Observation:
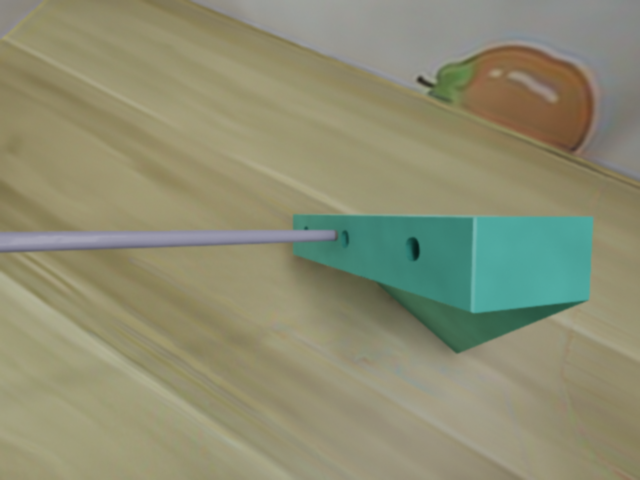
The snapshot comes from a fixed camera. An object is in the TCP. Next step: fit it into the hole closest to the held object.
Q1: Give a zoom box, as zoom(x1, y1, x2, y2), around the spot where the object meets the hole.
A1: zoom(280, 160, 380, 260)
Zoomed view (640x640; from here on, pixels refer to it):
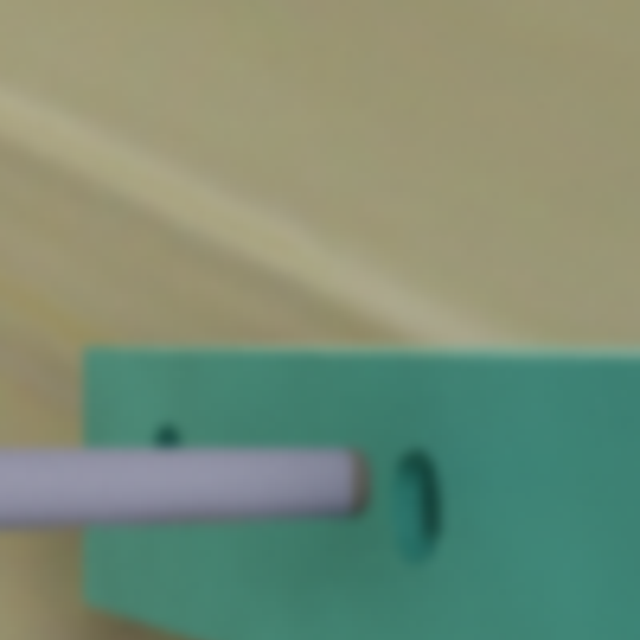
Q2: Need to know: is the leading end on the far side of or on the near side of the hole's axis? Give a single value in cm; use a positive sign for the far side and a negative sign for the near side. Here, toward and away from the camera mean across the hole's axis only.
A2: 0.26
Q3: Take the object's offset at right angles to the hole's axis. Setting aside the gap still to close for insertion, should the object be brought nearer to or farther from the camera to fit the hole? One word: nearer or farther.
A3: nearer
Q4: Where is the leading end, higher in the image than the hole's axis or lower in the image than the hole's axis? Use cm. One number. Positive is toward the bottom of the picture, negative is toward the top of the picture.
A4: -0.15
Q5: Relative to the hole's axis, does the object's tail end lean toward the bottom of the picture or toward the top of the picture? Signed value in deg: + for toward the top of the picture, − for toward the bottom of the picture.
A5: 0
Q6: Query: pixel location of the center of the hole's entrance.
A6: (415, 507)
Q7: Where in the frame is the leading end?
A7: (359, 482)
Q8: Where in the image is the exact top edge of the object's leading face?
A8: (358, 446)
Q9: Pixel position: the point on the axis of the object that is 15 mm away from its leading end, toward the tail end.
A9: (111, 487)
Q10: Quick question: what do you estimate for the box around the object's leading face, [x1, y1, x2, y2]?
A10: [345, 447, 374, 516]
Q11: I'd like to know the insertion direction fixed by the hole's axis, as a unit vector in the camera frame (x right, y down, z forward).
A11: [0.93, -0.02, 0.36]
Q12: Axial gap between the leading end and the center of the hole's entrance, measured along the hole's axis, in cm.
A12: 0.23 cm
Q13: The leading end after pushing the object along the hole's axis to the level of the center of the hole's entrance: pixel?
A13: (395, 481)
